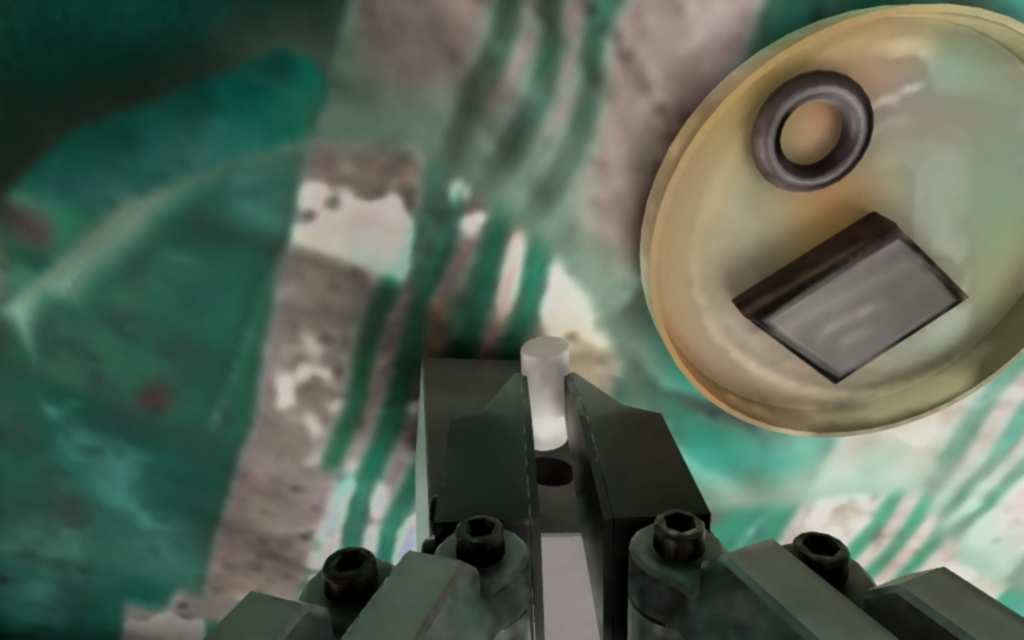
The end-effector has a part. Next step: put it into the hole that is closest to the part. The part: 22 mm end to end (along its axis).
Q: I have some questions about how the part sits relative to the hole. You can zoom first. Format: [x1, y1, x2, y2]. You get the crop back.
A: [410, 290, 670, 550]
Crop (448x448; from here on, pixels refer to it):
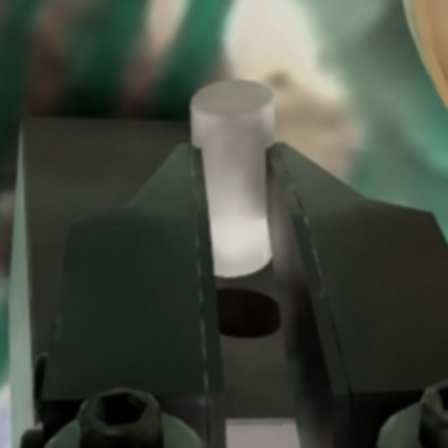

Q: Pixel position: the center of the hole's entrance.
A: [239, 312]

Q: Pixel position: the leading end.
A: [234, 256]

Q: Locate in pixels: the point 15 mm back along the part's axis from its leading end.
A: [226, 150]

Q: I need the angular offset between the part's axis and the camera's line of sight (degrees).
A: 53.6

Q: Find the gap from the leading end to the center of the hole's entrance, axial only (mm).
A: 10.2

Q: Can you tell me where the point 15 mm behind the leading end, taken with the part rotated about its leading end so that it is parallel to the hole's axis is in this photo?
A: [252, 150]

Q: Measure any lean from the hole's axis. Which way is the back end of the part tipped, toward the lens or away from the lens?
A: Toward the lens

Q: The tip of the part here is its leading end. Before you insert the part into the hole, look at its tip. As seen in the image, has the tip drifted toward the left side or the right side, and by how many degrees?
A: The right side, 11.2 degrees

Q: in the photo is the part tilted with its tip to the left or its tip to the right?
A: right

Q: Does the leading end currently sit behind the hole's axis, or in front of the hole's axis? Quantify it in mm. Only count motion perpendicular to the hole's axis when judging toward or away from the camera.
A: 2.9 mm in front

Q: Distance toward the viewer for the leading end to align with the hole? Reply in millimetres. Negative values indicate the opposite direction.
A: -2.9

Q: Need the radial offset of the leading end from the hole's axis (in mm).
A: 3.4
